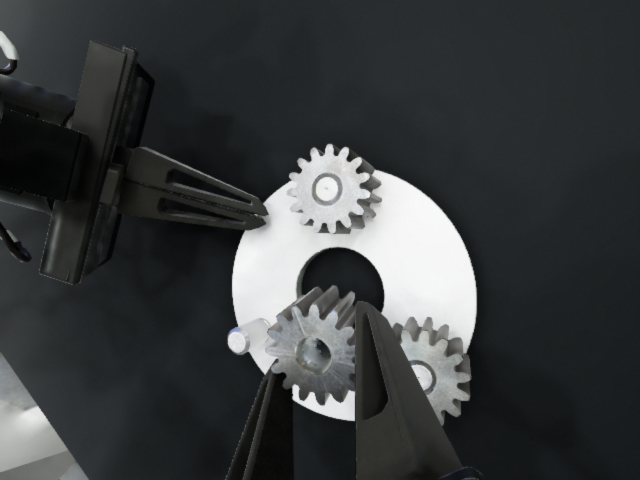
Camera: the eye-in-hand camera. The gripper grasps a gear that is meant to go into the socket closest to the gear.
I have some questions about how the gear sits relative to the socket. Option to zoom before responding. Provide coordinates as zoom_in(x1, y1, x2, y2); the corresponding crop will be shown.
zoom_in(240, 220, 460, 440)
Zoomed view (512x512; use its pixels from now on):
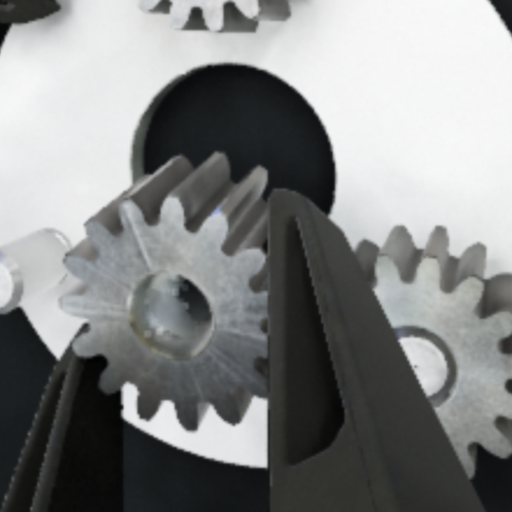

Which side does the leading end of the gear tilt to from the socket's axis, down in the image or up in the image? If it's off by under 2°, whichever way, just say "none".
Up

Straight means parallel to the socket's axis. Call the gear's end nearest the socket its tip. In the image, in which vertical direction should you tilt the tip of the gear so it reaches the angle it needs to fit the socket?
Down

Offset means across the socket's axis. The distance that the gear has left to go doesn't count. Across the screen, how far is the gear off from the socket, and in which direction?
6.6 mm to the right

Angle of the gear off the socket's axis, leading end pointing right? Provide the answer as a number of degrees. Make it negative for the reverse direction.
-2

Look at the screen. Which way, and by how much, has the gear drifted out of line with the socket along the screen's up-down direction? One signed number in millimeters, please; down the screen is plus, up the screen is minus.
+11.9 mm
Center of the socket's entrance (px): [227, 171]
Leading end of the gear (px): [216, 254]
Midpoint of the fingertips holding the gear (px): [187, 268]
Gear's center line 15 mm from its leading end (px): [191, 287]
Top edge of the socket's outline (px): [227, 62]
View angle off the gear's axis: 29°
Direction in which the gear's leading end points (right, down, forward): [0.34, -0.15, 0.93]
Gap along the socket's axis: 26.5 mm
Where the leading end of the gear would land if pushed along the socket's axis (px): [255, 225]
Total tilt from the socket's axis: 8°
